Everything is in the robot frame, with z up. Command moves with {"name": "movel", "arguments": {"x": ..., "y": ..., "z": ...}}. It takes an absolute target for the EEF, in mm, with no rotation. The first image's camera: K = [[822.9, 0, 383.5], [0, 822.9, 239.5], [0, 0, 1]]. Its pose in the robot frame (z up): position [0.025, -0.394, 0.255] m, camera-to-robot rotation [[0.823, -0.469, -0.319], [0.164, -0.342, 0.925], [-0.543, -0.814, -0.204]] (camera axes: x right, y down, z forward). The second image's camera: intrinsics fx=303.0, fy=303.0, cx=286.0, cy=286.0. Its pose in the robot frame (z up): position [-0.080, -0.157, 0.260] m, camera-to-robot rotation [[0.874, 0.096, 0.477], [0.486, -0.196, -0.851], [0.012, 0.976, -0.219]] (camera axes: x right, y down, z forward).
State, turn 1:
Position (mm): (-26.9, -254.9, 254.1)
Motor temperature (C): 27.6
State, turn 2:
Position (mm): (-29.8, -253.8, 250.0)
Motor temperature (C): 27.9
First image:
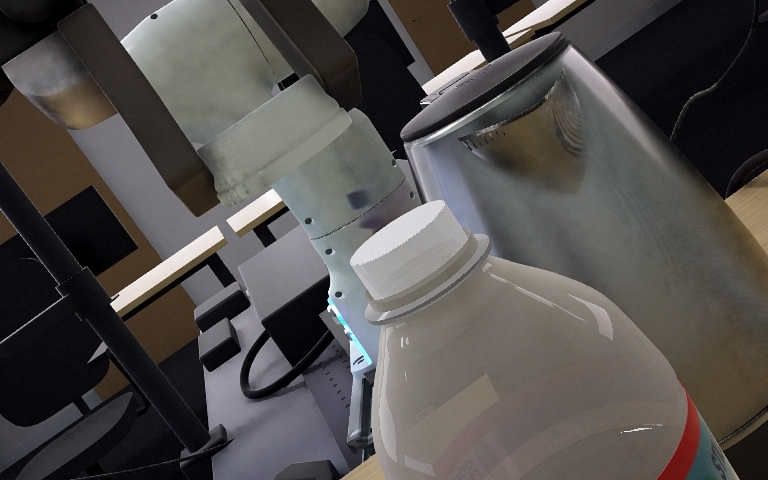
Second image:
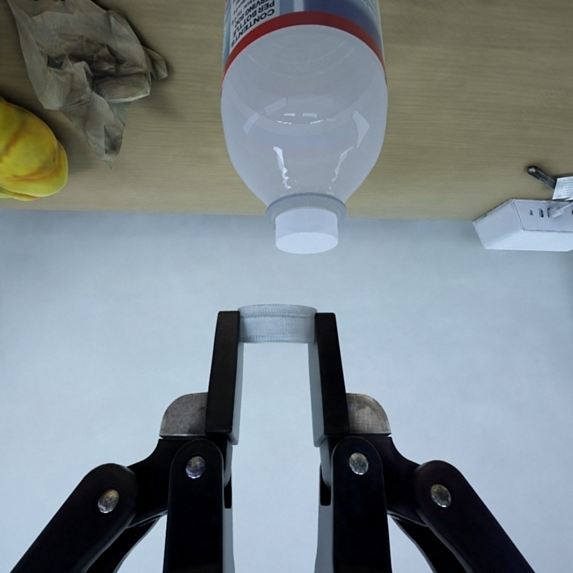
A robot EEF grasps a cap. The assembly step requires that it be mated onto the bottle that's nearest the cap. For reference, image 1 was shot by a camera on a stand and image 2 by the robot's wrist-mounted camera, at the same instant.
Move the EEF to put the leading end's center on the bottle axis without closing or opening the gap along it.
{"name": "movel", "arguments": {"x": -22.5, "y": -245.0, "z": 250.0}}
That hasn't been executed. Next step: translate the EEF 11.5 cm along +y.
{"name": "movel", "arguments": {"x": -29.8, "y": -138.8, "z": 250.0}}
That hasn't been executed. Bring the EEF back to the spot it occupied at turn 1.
{"name": "movel", "arguments": {"x": -26.9, "y": -254.9, "z": 254.1}}
